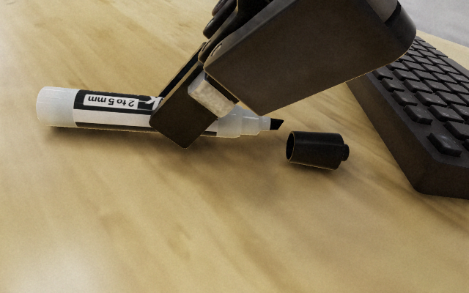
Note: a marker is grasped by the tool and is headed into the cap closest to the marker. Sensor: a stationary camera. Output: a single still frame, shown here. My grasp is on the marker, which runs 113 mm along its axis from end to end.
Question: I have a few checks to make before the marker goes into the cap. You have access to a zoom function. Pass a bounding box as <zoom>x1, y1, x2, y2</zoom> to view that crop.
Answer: <zoom>230, 80, 340, 190</zoom>
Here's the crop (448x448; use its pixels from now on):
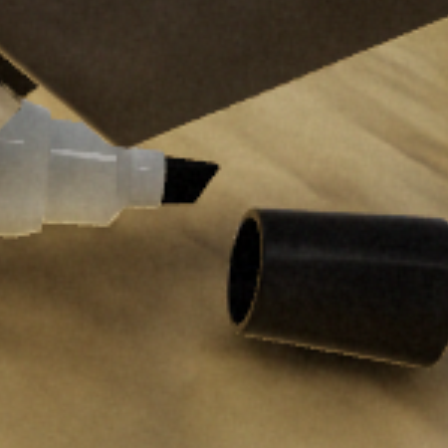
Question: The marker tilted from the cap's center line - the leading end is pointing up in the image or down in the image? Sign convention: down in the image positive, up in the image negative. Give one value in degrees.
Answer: -2
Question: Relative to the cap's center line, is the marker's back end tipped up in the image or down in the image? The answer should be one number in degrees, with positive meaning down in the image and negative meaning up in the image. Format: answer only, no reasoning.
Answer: 2
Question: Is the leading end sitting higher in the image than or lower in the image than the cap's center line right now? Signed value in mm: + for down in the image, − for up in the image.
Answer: -10.7
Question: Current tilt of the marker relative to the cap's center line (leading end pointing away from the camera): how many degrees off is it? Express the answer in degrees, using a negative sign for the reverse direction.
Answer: -2
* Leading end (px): (217, 177)
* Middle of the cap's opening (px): (244, 270)
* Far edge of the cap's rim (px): (230, 267)
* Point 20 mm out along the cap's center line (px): (80, 251)
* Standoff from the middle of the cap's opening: 4.7 mm
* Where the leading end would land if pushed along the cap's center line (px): (255, 182)
